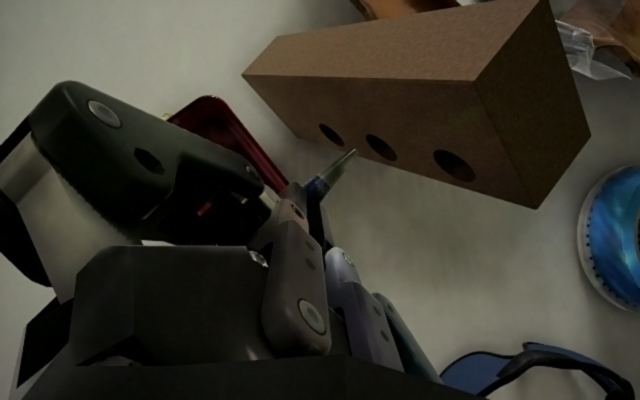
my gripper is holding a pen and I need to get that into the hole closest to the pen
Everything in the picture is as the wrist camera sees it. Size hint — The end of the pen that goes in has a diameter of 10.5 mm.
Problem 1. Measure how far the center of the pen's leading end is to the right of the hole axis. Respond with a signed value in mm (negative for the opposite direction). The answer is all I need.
-7.3

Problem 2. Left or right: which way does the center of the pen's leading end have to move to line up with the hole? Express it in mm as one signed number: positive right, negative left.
7.3

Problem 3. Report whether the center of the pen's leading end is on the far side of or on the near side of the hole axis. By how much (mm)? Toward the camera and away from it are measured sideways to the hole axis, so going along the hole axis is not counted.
far side, 2.4 mm

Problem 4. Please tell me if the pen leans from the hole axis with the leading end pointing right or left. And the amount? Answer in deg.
right, 5 deg

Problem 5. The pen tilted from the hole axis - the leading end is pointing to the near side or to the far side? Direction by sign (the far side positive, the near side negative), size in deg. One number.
-3

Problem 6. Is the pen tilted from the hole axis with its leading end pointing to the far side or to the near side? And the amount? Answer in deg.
near side, 3 deg

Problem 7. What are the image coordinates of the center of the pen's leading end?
(356, 150)

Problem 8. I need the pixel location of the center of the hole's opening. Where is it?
(381, 147)

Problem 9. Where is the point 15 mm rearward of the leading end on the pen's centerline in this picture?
(330, 175)

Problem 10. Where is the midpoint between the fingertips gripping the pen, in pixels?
(292, 212)

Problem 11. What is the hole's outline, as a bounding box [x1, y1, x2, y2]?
[365, 134, 397, 161]

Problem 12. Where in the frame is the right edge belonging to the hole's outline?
(396, 160)

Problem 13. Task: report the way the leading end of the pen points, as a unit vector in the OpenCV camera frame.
[0.70, -0.70, 0.09]

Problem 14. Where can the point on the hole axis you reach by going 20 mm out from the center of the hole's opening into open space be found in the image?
(350, 184)

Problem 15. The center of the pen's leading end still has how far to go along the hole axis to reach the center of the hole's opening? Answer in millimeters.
6.8 mm

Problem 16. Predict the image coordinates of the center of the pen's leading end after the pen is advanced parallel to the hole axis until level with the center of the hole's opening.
(366, 138)

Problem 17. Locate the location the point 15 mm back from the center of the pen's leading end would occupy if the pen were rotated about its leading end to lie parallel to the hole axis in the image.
(333, 177)
